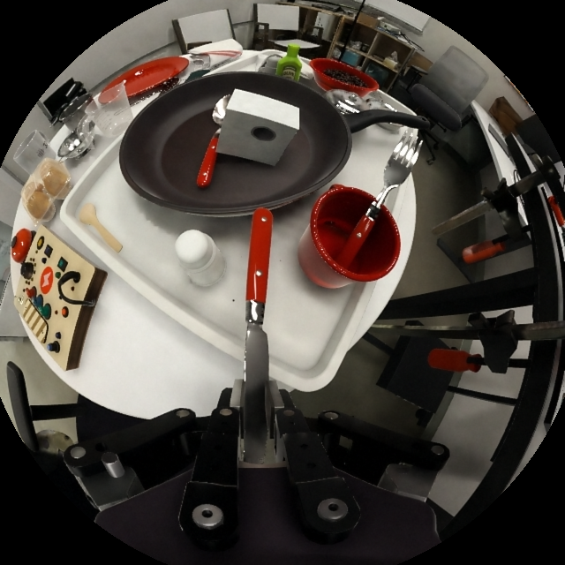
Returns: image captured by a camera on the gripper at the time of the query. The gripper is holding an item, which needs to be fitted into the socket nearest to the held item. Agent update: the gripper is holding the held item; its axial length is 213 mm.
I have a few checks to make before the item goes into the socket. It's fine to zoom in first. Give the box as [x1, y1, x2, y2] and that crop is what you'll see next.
[150, 40, 400, 290]
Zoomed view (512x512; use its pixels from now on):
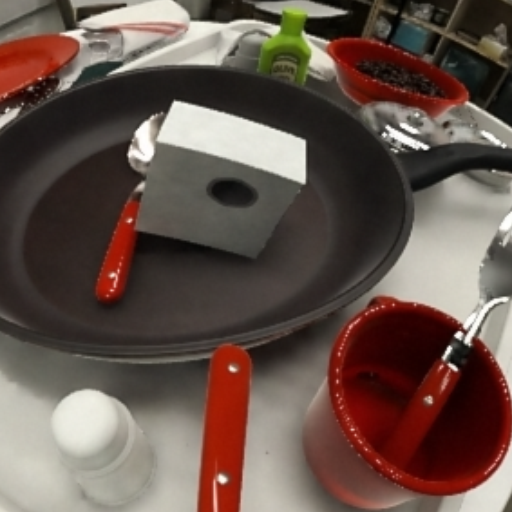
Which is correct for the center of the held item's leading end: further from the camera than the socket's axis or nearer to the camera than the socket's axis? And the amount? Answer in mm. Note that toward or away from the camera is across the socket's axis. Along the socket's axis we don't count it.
0.0 mm
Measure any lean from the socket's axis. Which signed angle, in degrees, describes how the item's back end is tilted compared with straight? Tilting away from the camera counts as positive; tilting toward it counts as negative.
-15°
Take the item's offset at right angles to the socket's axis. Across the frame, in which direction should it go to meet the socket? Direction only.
left
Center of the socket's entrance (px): [232, 193]
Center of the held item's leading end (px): [232, 348]
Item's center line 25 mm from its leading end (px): [228, 391]
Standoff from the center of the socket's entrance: 104.9 mm
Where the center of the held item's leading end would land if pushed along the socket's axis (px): [250, 195]
